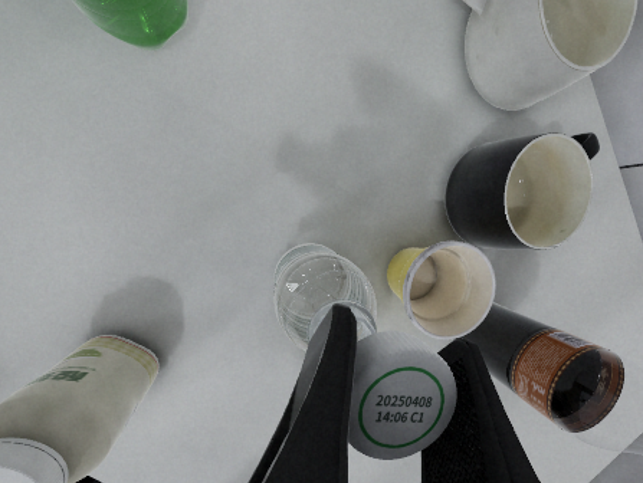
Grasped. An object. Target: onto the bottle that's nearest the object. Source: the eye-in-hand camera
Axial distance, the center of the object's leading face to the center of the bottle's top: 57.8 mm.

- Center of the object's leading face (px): [386, 383]
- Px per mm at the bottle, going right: 2.3
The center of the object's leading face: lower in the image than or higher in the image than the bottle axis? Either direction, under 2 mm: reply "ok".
Higher
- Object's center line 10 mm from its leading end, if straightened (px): [397, 400]
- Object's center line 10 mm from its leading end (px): [397, 400]
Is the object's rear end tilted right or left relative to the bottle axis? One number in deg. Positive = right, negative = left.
0
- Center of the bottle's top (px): [349, 344]
